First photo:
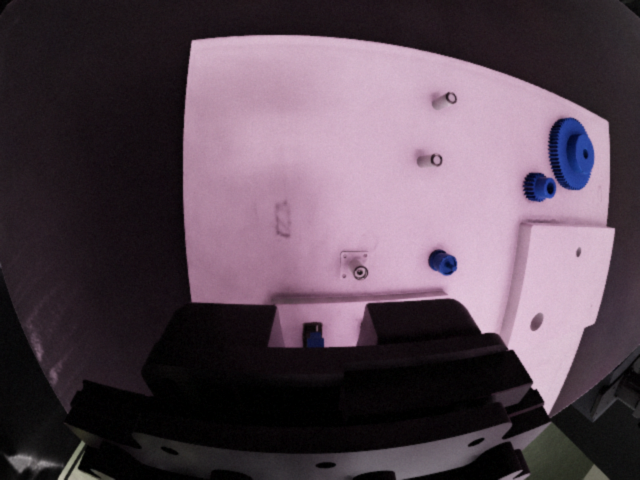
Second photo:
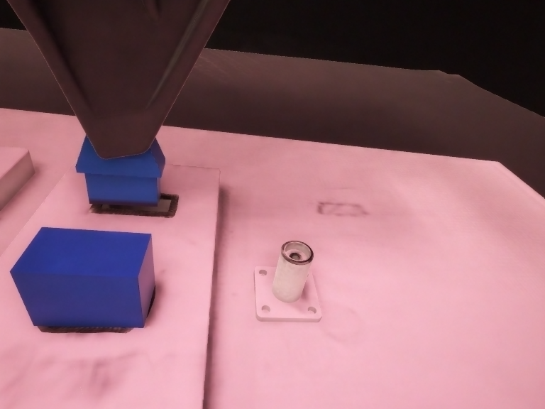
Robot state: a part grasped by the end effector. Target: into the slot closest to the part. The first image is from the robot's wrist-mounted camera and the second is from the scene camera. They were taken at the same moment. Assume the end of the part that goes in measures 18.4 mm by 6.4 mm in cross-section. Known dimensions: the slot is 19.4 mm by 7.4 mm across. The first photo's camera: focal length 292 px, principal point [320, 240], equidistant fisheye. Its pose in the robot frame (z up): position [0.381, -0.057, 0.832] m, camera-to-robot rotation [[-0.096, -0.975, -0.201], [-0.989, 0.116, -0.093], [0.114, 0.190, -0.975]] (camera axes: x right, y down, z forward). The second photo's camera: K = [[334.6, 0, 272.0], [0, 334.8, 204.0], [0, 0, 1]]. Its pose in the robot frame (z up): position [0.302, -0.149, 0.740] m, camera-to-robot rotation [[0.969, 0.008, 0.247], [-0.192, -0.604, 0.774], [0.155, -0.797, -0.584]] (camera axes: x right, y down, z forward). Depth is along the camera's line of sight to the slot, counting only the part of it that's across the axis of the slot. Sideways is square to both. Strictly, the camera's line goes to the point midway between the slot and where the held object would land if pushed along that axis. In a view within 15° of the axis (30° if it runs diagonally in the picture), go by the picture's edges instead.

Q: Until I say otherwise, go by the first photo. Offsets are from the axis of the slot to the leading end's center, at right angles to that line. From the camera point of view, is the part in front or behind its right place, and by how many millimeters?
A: Behind, 2.7 mm

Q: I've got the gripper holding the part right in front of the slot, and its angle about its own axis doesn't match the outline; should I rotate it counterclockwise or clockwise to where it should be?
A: Rotate it 2.6° clockwise.

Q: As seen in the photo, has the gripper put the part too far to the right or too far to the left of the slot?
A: It has put it too far to the right.

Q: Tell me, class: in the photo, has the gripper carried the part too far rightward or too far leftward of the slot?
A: It has carried it too far rightward.

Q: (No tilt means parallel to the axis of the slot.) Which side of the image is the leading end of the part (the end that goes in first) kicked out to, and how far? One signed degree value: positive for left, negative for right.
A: -4.9°

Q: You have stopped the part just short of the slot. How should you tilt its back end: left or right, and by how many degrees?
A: Right, 4.9°
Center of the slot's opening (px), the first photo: [312, 339]
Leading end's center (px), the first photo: [315, 344]
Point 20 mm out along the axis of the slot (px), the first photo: [315, 356]
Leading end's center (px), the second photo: [126, 199]
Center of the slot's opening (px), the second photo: [137, 202]
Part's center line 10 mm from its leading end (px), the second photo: [123, 169]
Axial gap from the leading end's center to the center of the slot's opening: 2.4 mm
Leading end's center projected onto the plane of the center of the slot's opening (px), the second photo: [127, 206]
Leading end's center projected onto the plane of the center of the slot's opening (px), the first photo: [315, 342]
